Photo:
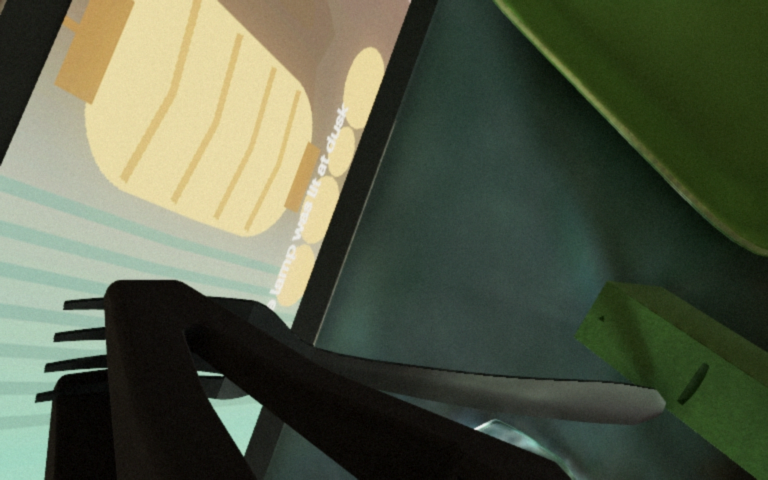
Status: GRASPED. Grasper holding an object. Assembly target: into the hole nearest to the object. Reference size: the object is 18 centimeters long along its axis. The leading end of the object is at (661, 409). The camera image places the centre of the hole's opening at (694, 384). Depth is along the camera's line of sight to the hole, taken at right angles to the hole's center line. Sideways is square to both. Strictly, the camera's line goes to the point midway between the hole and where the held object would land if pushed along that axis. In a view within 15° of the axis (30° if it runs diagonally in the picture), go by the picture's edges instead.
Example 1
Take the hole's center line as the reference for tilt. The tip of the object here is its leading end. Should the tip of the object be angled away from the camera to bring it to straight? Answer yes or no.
yes
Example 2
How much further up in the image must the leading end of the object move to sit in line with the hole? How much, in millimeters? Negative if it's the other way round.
+5.7
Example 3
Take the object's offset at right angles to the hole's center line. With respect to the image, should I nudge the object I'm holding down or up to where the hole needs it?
up
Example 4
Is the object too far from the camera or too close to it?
Too far from the camera, by 11.4 mm.
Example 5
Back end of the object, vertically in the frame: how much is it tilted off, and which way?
10°, up
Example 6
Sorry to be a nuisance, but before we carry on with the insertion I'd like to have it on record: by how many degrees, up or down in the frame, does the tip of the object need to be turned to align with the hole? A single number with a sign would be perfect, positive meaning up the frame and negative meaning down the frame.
+10°
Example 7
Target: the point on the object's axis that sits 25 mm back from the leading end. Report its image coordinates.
(612, 403)
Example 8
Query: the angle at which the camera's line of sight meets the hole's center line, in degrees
21
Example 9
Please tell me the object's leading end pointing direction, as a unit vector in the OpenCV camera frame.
[0.83, 0.22, 0.51]
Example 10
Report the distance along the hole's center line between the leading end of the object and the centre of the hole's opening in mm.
3.3 mm
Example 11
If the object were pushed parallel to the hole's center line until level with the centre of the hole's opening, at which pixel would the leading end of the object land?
(665, 408)
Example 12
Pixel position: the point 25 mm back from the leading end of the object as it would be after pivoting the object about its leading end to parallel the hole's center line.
(625, 416)
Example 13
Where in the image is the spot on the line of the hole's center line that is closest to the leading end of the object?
(689, 385)
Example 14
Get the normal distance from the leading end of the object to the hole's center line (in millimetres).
12.8
